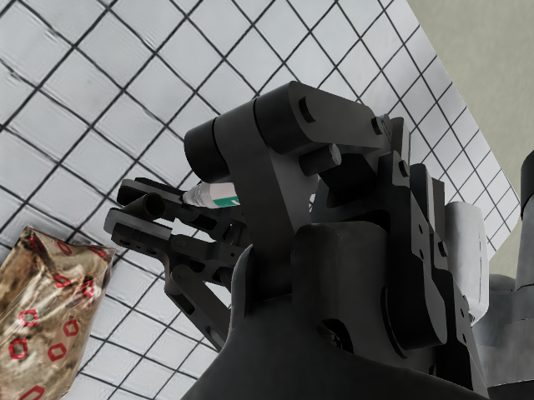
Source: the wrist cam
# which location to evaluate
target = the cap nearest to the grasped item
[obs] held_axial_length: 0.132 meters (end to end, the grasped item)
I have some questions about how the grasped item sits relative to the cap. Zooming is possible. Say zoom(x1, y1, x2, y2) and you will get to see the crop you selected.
zoom(120, 150, 220, 250)
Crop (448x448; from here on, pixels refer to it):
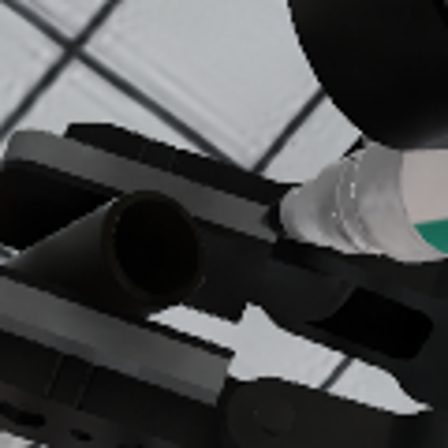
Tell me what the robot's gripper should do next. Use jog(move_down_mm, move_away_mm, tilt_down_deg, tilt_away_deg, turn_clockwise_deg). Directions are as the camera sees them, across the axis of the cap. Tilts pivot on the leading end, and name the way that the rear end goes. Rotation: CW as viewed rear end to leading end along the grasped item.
jog(-2.8, -2.3, -9, 6, 0)
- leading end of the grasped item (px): [263, 221]
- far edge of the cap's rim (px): [193, 230]
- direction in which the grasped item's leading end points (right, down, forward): [-0.71, 0.11, 0.70]
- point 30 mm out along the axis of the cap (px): [299, 179]
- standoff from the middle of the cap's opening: 18.2 mm
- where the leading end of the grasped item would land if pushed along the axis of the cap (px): [179, 260]
